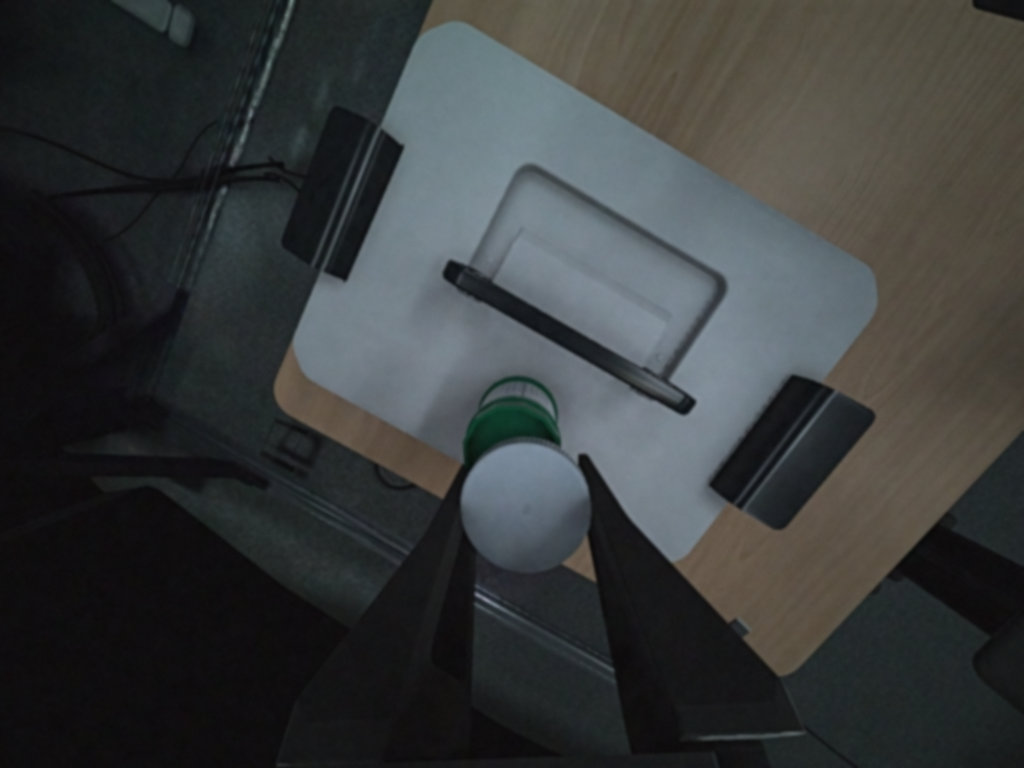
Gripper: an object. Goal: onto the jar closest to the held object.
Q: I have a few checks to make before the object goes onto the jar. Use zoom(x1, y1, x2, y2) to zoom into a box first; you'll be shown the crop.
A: zoom(390, 340, 670, 620)
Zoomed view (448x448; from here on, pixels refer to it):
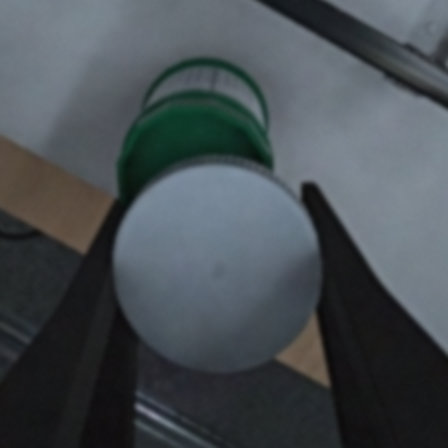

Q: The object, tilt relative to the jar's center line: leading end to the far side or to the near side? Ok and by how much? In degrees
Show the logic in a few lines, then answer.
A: If it were straight, the object would be seen about 29° from end-on
It's seen about 19° from end-on
Its back end leans 29 - 19 = 10° to the near side, so its leading end points to the far side
=> Far side, 10 deg

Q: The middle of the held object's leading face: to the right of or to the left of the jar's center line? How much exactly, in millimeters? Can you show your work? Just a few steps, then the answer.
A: Leading end at (217, 253), jar at (194, 181)
Gap along the axis ≈ 8.5 mm
Pushed straight on, it lands at (218, 233)
Its miss has a component of 29.3 px right
Scale that way ≈ 4.51 px/mm
Offset = 29.3 / 4.51 = 6.5 mm
=> Right, 6.5 mm

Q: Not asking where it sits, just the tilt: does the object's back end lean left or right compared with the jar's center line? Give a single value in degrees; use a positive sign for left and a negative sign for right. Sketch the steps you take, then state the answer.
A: Leading end at (217, 253)
10 mm back along its center line: (215, 271)
If it were straight, that would be at (216, 279)
The difference has a component of 1.6 px left
At about 5.26 px/mm, that's 1.6 / 5.26 = 0.3 mm
Its back end leans asin(0.3 / 10) = 2° that way, so its leading end points right
=> 2

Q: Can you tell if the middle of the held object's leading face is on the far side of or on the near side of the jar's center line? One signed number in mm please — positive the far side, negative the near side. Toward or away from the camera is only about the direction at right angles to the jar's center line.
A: 11.6

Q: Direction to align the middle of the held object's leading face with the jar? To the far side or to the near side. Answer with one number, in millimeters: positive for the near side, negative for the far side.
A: 11.6
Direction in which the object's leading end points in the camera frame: [0.08, -0.01, 1.00]
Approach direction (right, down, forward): [0.06, -0.19, 0.98]
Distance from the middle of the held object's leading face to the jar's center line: 13.3 mm
